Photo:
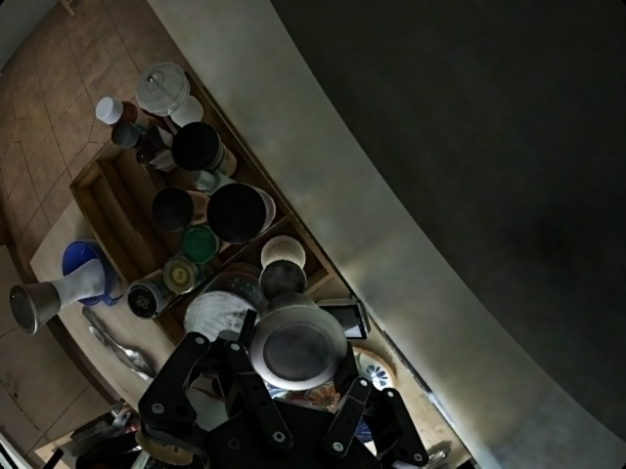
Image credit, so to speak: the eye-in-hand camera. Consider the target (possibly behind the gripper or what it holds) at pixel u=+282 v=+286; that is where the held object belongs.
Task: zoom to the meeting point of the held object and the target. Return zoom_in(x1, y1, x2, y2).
zoom_in(220, 240, 360, 380)
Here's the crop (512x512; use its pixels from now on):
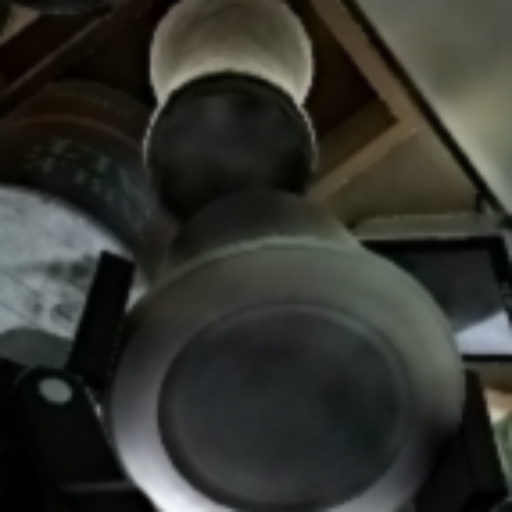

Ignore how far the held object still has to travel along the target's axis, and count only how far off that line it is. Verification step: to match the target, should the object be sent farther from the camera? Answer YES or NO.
NO

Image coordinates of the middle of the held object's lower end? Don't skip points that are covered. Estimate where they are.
[262, 286]

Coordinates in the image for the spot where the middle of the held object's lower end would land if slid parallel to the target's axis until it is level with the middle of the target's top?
[258, 235]

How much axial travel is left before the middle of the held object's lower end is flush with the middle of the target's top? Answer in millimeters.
Hard to tell at this size: roughly 18 to 45 mm. A closer look would settle it.

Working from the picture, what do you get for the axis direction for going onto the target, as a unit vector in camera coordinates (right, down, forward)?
[-0.11, -0.11, 0.99]

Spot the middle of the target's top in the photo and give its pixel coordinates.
[230, 169]

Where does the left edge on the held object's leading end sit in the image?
[159, 291]

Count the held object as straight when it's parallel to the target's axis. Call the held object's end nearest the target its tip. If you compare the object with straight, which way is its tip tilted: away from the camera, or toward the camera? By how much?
Away from the camera, 2 degrees

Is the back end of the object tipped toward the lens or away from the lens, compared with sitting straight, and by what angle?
Toward the lens, 2°

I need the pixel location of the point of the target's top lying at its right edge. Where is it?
[314, 166]

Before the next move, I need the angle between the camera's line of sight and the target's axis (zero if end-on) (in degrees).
17°

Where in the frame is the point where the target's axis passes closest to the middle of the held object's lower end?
[230, 212]

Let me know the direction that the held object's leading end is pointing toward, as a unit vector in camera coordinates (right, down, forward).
[-0.14, -0.07, 0.99]
